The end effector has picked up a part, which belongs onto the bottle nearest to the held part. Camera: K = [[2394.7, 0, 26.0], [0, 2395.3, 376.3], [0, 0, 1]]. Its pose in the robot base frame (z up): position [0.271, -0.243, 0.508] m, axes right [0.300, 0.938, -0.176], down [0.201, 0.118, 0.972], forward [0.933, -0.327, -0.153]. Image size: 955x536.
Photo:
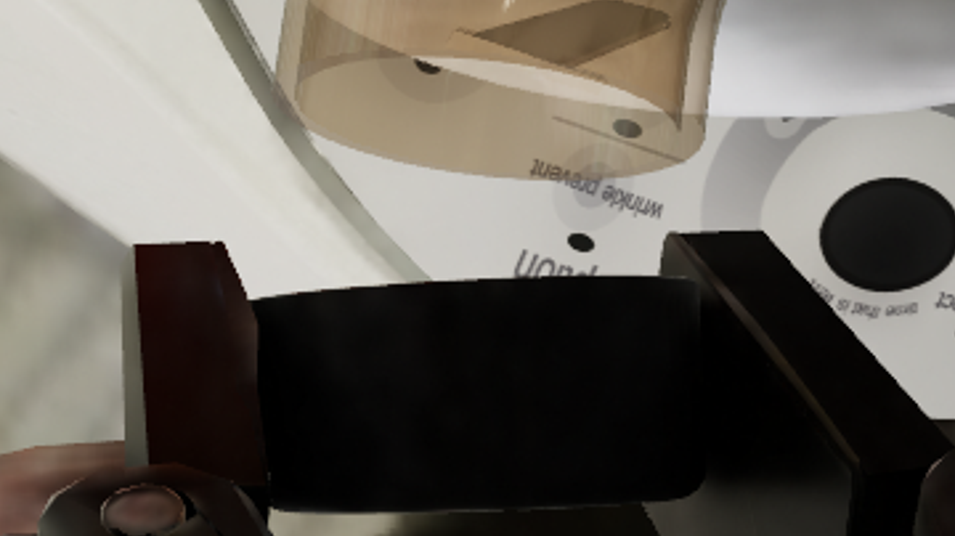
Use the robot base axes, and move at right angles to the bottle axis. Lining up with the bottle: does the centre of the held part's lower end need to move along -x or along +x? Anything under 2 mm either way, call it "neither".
-x

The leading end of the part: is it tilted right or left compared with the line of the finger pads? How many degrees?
Left, 1 deg

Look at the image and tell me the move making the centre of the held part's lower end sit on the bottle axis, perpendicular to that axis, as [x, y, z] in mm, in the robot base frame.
[-13.9, 1.9, 0.0]

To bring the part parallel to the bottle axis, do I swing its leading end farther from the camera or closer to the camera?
Farther

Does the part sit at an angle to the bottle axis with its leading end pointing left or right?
Left

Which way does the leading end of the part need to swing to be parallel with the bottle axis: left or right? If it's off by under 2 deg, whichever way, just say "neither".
Right

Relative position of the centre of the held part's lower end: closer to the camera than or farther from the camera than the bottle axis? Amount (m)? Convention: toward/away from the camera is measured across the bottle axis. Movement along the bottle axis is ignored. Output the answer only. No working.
Farther, 0.0141 m

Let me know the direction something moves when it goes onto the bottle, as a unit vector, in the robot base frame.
[0.00, 0.00, -1.00]

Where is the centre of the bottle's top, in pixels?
(484, 121)

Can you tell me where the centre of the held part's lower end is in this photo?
(464, 292)

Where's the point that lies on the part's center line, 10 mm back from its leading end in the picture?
(471, 443)

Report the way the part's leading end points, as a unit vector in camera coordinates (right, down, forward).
[-0.04, -1.00, 0.03]

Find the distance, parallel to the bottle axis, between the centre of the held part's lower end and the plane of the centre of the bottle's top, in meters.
0.0076 m

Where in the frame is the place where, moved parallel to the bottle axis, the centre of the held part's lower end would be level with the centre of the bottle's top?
(481, 181)

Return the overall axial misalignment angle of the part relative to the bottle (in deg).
14 deg
